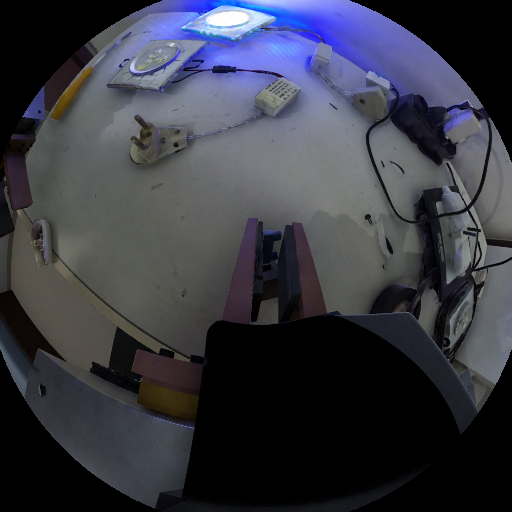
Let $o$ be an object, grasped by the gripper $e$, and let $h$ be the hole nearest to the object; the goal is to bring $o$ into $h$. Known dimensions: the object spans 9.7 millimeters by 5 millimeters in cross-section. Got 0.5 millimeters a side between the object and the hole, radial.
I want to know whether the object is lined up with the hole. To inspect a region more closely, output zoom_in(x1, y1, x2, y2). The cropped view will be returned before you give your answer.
zoom_in(190, 190, 290, 290)
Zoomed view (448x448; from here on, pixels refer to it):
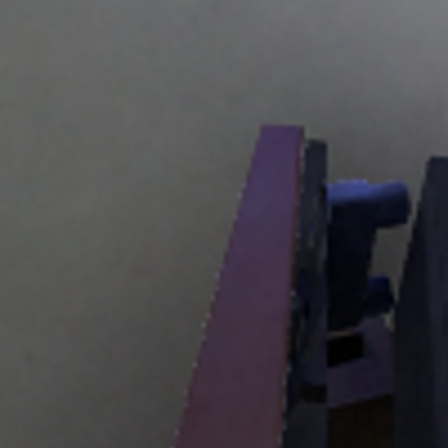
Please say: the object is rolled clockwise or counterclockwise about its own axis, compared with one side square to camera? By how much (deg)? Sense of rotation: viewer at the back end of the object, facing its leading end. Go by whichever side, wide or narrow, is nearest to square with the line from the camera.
30 degrees counterclockwise
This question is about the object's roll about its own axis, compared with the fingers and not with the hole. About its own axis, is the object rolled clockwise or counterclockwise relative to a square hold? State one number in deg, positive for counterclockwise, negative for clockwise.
24
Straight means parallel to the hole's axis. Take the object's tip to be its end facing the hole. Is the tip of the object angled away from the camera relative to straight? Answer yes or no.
yes
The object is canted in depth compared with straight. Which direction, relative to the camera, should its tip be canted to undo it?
Toward the camera
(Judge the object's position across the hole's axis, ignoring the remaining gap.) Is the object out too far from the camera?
No
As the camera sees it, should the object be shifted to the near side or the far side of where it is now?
the far side
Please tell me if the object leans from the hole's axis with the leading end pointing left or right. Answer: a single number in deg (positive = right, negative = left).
-12
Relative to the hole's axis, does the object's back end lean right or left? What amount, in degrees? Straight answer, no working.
12 degrees right
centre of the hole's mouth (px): (327, 352)
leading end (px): (345, 321)
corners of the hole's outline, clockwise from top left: (283, 348), (361, 330), (373, 357), (292, 376)
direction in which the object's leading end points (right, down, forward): [-0.07, 0.78, 0.62]
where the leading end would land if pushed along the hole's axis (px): (353, 381)
